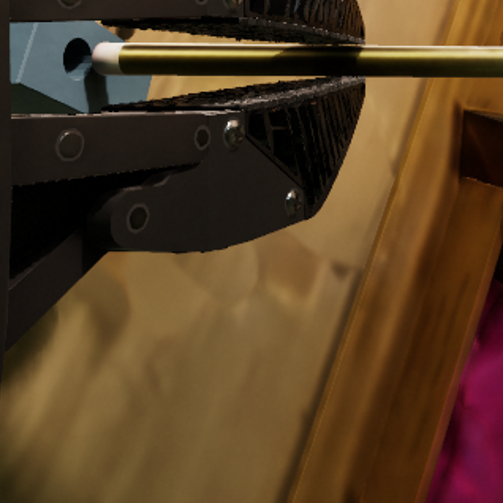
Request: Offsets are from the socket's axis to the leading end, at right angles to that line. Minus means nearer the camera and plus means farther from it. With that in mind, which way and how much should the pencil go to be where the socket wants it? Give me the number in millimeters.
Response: -5.2 mm
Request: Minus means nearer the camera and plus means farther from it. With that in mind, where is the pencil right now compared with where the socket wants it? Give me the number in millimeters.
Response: +5.2 mm
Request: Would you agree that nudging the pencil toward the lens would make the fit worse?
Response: No
